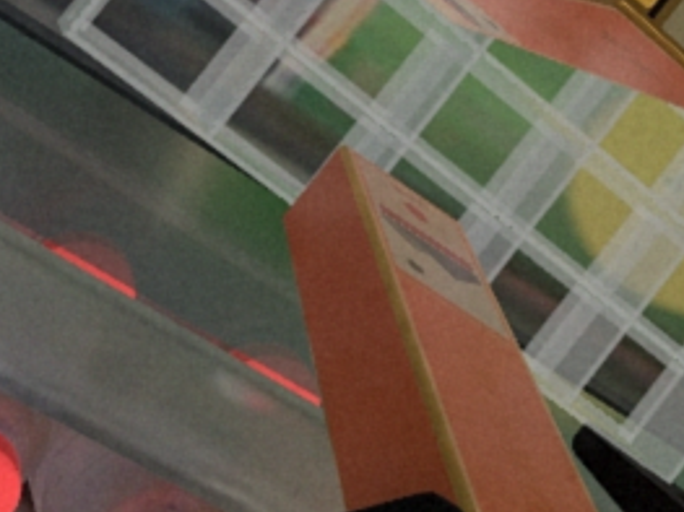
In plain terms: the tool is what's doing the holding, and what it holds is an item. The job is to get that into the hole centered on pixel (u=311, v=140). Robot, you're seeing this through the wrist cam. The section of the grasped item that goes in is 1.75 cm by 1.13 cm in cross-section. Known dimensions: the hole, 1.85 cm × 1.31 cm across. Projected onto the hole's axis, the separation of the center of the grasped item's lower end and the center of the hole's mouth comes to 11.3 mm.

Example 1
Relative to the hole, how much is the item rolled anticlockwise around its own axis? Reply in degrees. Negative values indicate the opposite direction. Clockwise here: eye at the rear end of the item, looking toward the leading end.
+3

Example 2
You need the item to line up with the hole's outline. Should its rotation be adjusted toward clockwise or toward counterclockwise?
It should be adjusted toward clockwise.

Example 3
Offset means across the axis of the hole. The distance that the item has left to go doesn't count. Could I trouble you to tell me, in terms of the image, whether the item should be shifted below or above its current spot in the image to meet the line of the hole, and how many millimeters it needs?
Above, 7.2 mm

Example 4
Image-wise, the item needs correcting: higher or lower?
Higher

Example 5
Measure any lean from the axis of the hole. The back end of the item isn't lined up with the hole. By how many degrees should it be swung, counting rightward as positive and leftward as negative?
+6°

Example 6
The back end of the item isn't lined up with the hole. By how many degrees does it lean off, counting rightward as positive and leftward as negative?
-6°

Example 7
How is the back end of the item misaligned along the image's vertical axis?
Tilted down
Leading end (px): [372, 221]
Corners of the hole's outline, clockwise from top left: [285, 48], [404, 143], [336, 229], [213, 137]
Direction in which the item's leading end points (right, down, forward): [-0.19, -0.36, 0.91]
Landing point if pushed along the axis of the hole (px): [348, 198]
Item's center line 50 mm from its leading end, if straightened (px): [528, 372]
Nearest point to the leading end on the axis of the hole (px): [332, 160]
